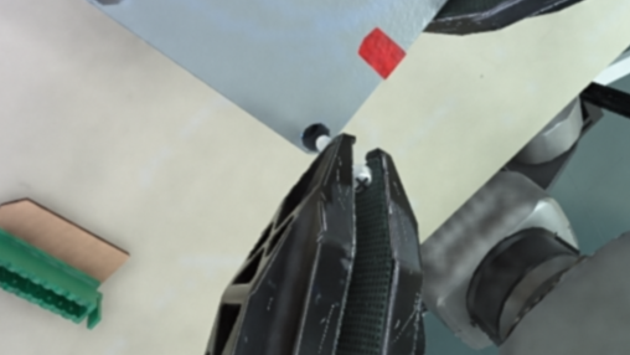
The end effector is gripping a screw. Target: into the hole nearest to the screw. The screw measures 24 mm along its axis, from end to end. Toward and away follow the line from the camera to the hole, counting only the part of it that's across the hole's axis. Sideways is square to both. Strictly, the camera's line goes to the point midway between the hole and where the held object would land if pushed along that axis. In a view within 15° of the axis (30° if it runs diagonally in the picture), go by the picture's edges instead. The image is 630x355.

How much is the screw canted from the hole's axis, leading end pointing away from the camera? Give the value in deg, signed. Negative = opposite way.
0
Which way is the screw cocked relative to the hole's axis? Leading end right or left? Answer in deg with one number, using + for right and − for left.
1
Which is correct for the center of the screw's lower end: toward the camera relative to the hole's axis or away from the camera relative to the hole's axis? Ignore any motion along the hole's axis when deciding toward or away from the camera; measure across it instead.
toward
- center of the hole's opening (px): (315, 137)
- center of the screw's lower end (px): (322, 141)
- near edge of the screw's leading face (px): (317, 136)
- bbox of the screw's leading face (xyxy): [314, 134, 329, 148]
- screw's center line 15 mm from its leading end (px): (345, 166)
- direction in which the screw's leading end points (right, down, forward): [-0.38, -0.38, 0.84]
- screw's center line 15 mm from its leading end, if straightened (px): (345, 165)
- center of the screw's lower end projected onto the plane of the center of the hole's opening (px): (313, 132)
